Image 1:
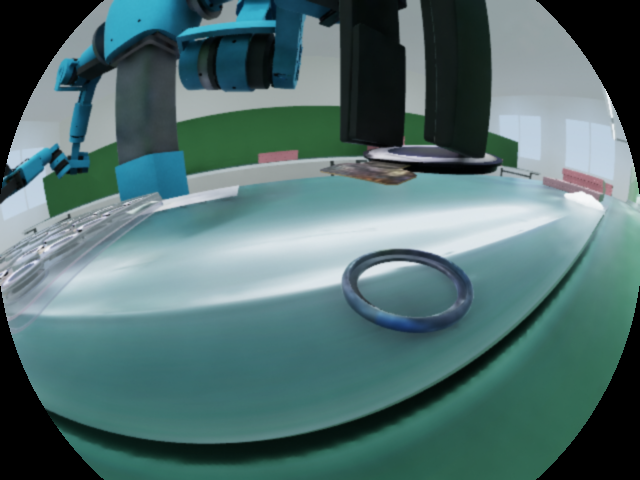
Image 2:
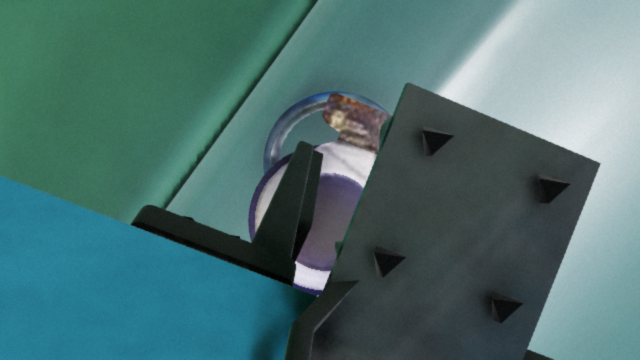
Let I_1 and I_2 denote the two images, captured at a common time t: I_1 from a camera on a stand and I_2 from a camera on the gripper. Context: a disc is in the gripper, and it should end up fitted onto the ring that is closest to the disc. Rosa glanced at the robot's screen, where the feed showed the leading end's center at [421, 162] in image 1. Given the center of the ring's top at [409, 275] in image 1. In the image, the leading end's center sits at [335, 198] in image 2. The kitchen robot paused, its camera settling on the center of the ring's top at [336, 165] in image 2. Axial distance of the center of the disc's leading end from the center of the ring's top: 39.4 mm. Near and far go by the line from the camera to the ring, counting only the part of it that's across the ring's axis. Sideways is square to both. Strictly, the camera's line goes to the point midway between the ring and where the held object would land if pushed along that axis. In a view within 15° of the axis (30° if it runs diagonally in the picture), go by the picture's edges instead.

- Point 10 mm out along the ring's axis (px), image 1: [413, 250]
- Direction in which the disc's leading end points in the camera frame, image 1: [0.14, 0.87, 0.47]
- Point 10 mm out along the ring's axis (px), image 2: [337, 175]
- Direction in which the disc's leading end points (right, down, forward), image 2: [-0.02, -0.22, 0.98]
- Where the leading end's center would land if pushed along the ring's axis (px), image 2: [332, 154]
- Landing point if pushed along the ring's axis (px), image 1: [409, 281]
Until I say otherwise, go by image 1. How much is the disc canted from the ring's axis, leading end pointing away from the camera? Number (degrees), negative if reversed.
+7
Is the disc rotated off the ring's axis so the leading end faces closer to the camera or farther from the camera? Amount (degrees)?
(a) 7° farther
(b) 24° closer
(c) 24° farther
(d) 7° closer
a
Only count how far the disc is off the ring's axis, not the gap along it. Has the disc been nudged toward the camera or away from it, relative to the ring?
Toward it
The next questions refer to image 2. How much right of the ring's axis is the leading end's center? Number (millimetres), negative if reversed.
-0.9
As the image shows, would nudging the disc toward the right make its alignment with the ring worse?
No
